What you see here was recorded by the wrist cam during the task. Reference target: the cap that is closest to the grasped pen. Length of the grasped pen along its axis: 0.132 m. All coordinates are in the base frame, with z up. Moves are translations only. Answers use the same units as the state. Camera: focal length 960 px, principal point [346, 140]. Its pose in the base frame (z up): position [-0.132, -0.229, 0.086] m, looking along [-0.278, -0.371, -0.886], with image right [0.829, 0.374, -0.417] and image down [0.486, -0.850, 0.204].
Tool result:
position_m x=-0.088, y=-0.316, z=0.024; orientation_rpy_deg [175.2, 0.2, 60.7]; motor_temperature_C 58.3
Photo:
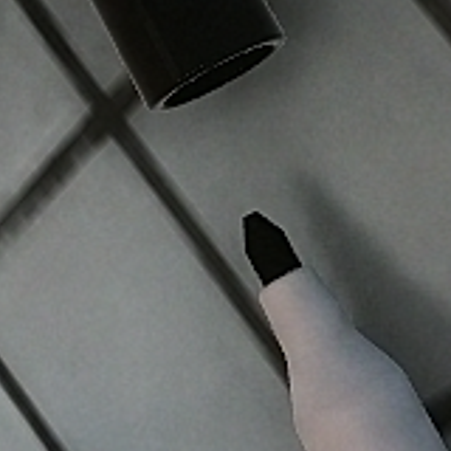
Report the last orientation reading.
[175.2, 0.2, 60.7]
